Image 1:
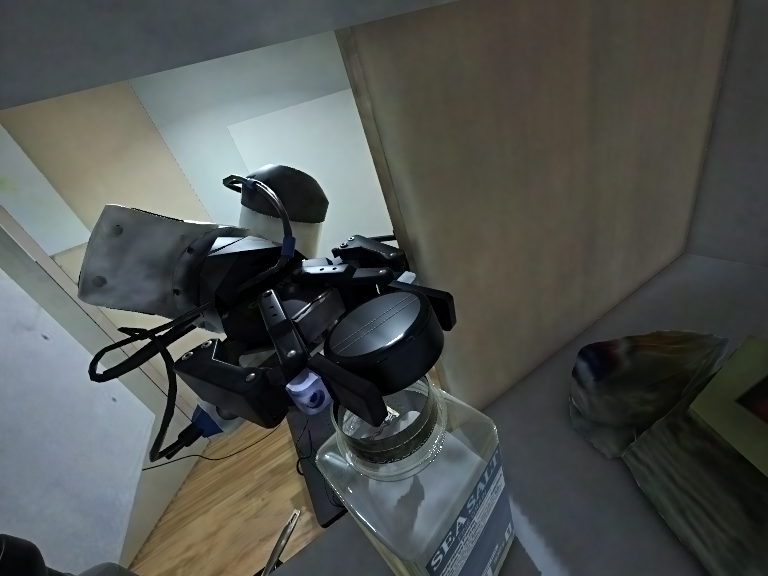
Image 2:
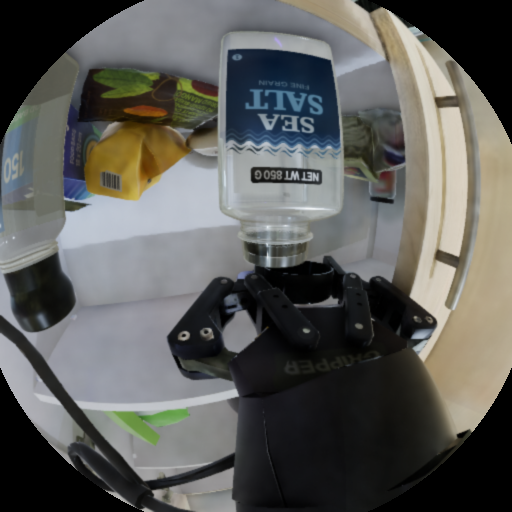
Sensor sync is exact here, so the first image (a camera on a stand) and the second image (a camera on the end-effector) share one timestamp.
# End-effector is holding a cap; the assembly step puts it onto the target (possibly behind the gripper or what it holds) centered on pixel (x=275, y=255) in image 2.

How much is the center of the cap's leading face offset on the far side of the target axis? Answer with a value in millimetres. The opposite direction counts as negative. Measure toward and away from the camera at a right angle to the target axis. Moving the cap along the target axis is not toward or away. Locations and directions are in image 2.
-1.1

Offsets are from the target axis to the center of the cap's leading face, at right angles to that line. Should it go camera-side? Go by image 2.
No.

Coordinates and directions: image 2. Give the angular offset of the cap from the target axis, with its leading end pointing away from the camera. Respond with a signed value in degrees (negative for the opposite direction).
9.9

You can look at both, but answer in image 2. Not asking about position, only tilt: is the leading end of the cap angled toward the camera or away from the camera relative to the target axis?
Away
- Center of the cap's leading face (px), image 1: (392, 353)
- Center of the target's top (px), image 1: (379, 393)
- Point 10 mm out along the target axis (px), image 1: (373, 378)
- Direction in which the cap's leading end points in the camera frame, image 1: [0.42, 0.82, 0.38]
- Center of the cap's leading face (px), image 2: (298, 266)
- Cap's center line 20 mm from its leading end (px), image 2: (296, 291)
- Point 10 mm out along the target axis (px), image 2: (274, 268)
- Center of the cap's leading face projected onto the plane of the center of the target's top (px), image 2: (299, 257)
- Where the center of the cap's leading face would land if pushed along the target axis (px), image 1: (395, 363)
